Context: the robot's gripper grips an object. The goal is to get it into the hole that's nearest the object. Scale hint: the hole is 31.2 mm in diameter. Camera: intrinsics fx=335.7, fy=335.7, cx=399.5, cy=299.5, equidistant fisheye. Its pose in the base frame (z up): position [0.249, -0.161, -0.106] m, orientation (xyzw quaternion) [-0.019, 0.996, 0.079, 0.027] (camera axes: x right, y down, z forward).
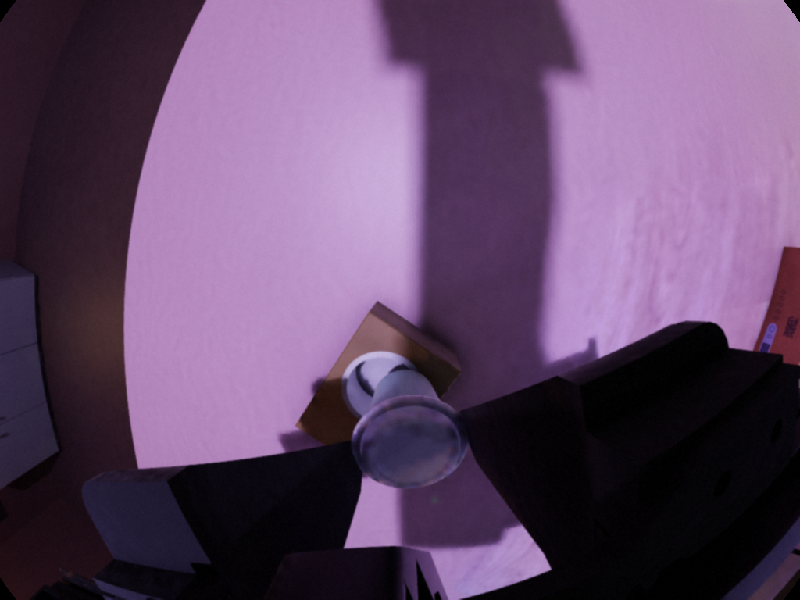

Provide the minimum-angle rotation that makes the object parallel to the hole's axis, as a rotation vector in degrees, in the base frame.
[3, 6, 0]
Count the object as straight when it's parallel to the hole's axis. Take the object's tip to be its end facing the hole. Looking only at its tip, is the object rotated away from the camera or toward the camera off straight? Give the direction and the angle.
Toward the camera, 2.4°
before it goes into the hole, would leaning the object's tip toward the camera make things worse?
yes
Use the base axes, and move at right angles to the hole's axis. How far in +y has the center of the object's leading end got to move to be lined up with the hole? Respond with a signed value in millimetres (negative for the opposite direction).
-0.3
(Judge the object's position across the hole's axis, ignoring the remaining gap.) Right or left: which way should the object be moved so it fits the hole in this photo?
left
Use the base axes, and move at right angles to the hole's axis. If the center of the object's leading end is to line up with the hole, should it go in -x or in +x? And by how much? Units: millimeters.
+x, 9.1 mm
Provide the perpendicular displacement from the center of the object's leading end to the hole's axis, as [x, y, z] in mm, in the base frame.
[9.1, -0.3, 0.0]
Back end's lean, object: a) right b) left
a
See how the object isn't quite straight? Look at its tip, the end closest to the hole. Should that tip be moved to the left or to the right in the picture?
Right
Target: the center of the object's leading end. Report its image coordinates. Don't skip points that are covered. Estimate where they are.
(403, 394)
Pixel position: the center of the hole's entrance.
(382, 391)
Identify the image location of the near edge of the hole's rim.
(388, 357)
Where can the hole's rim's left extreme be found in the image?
(346, 384)
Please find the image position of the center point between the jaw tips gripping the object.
(408, 434)
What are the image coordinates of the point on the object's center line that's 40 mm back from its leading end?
(411, 453)
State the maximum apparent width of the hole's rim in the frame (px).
73 px
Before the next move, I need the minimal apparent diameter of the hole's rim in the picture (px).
65 px
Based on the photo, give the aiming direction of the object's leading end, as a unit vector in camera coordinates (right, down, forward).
[-0.05, -0.22, 0.98]
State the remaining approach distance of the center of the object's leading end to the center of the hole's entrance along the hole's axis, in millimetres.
1.5 mm
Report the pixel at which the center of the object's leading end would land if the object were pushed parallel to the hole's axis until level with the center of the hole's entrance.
(403, 393)
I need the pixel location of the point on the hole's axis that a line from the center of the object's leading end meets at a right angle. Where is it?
(382, 392)
